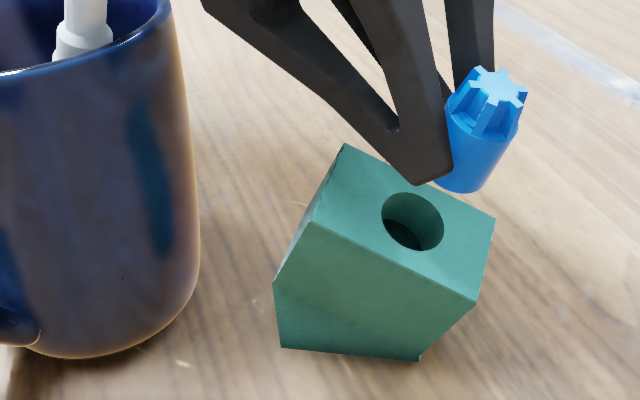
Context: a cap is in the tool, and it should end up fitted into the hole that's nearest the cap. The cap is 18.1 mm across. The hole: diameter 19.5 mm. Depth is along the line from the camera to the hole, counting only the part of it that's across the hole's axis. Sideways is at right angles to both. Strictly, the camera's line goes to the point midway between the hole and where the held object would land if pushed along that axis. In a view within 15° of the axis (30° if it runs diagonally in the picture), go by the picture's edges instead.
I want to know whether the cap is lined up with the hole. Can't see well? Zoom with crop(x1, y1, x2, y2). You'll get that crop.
crop(280, 50, 570, 340)
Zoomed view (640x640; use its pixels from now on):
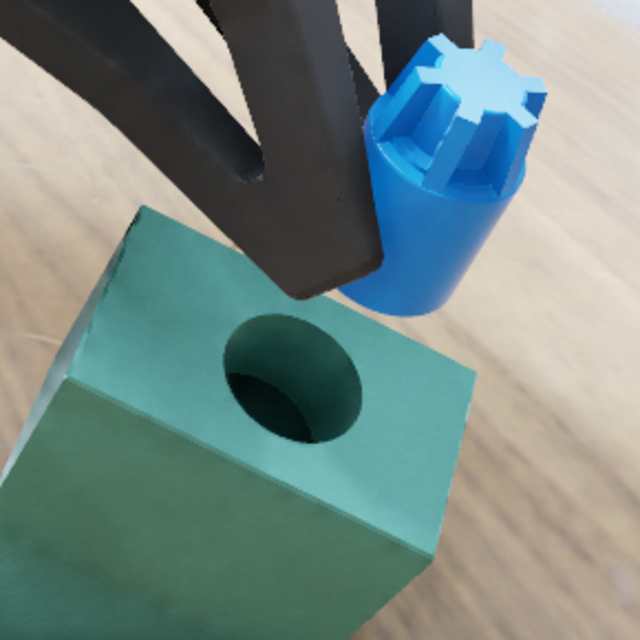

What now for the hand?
Tilt the cap's back end 7 degrees right, pivoting on its leading end. Shift the cap 0.7 mm towards the camera. Then guide it straight in.
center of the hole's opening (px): (293, 377)
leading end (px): (383, 260)
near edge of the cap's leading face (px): (350, 301)
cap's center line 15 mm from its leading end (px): (432, 170)
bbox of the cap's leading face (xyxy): [310, 204, 455, 319]
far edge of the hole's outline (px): (328, 333)
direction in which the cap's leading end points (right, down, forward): [-0.23, 0.63, 0.74]
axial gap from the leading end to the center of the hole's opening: 25.2 mm
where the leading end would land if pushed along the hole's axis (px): (294, 372)
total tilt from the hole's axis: 7 degrees
